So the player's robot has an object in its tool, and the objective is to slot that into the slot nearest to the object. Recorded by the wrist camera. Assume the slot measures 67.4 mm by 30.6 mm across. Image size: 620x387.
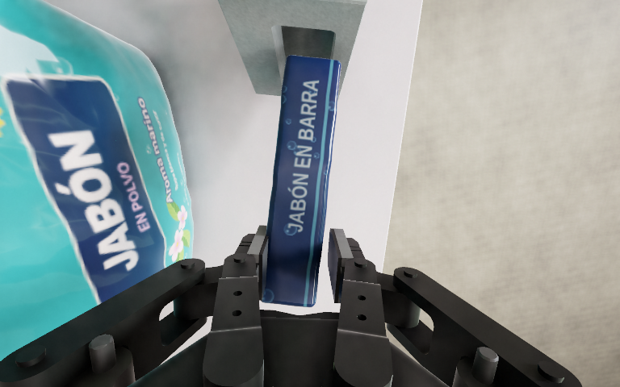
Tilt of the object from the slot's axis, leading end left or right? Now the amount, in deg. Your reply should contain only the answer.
Right, 1 degree
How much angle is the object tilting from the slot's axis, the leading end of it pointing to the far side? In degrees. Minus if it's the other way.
-3
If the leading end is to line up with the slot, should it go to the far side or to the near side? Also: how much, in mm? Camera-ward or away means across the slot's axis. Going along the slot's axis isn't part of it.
Near side, 7.4 mm
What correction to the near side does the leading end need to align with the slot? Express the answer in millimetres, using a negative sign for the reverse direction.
7.4
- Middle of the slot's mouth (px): (304, 65)
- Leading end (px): (312, 80)
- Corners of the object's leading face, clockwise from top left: (286, 51), (342, 58), (329, 100), (291, 96)
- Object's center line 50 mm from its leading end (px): (302, 164)
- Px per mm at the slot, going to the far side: 0.9
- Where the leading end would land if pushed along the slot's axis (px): (313, 72)
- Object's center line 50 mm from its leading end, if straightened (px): (304, 163)
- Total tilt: 4 degrees
